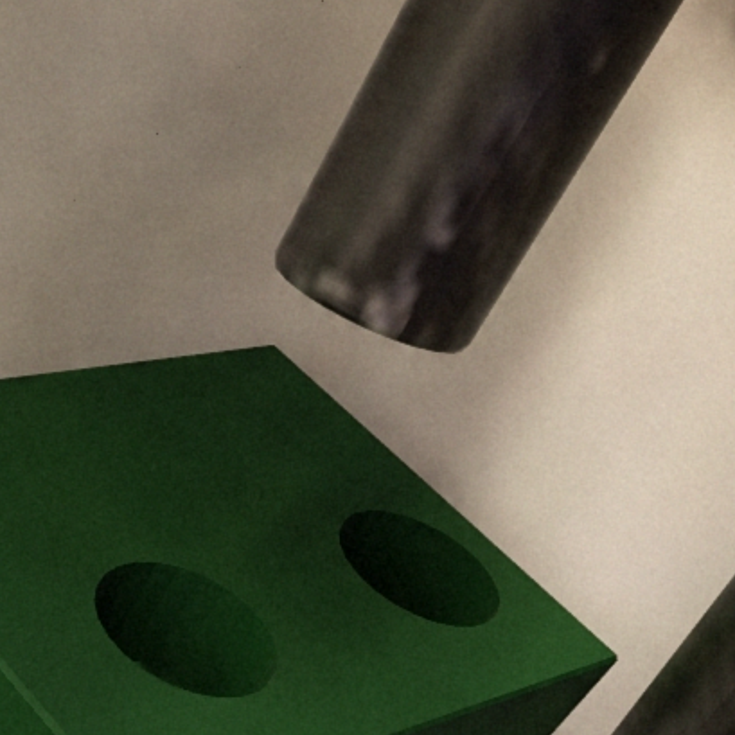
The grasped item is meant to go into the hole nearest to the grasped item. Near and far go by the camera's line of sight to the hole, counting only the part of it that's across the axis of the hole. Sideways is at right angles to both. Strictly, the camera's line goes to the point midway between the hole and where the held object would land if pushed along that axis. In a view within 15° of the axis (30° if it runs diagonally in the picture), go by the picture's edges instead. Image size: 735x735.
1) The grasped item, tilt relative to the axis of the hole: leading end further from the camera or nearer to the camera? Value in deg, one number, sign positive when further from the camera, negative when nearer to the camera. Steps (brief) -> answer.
If it were straight, the grasped item would be seen about 69° from end-on
It's seen about 80° from end-on
Its back end leans 80 - 69 = 11° further from the camera, so its leading end points nearer to the camera
So: -11
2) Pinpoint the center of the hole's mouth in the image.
[186, 627]
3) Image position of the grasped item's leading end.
[365, 308]
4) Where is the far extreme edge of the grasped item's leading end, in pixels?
[376, 290]
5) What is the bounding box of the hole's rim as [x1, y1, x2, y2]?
[94, 561, 277, 697]
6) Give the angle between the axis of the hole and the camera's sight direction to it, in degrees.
57°
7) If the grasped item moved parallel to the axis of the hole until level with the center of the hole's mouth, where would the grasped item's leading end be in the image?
[181, 624]
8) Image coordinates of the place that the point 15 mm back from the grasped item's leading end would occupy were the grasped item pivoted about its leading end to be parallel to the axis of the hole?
[476, 117]
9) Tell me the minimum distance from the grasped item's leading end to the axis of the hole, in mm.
0.6 mm
